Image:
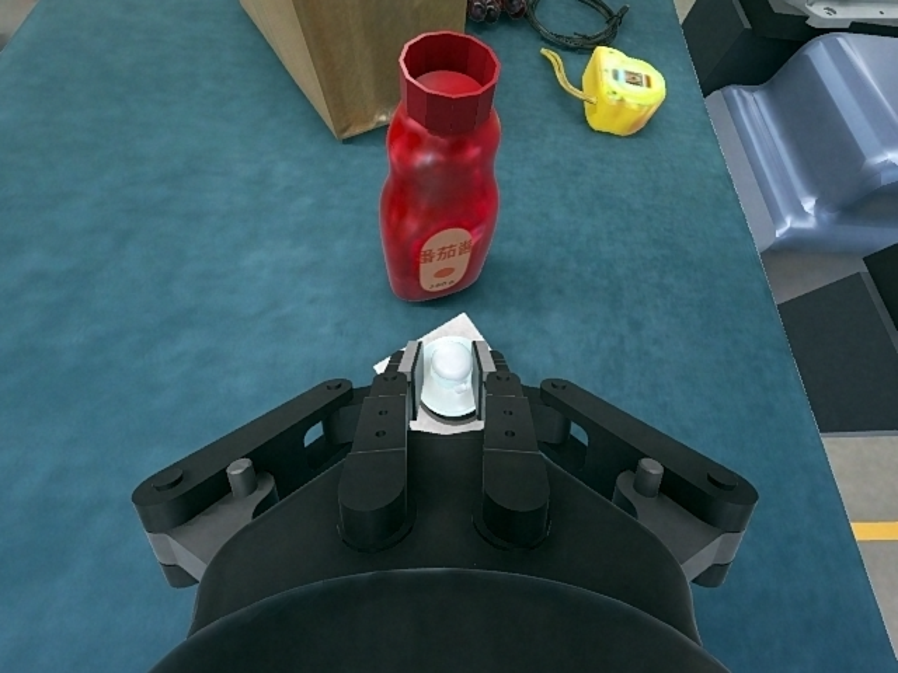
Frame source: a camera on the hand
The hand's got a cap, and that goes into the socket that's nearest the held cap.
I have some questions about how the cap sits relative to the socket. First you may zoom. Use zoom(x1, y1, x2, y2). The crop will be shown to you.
zoom(360, 300, 510, 450)
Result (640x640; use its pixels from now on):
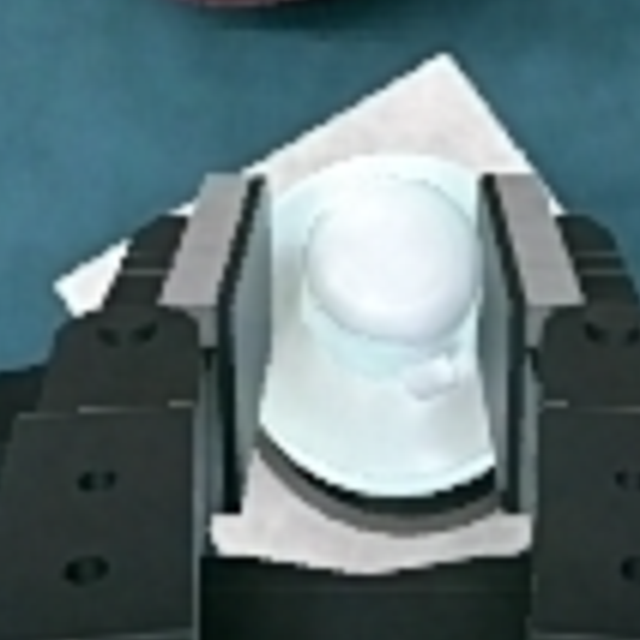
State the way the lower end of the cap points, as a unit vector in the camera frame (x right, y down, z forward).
[0.03, 0.38, 0.92]
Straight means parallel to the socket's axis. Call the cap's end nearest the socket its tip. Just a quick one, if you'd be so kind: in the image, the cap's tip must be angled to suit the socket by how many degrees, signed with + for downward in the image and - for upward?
-3°
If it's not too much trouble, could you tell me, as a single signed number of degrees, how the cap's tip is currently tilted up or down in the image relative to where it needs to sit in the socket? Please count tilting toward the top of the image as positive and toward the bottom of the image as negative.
-3°
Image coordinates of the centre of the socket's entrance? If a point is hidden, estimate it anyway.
(405, 358)
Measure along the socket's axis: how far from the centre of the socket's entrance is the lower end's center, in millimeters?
Unclear when looking along the axis: about 0 to 20 mm. A look from the side would settle it.
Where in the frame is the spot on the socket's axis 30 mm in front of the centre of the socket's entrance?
(429, 311)
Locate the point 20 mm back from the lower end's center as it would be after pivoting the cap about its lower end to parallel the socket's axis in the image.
(411, 303)
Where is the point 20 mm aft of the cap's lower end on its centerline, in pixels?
(394, 293)
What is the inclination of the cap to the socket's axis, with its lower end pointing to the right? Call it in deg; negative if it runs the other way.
6
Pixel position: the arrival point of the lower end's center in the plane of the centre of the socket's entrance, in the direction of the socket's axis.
(389, 353)
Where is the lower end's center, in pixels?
(396, 337)
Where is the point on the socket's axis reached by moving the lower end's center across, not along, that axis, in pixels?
(413, 342)
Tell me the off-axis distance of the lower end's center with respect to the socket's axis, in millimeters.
2
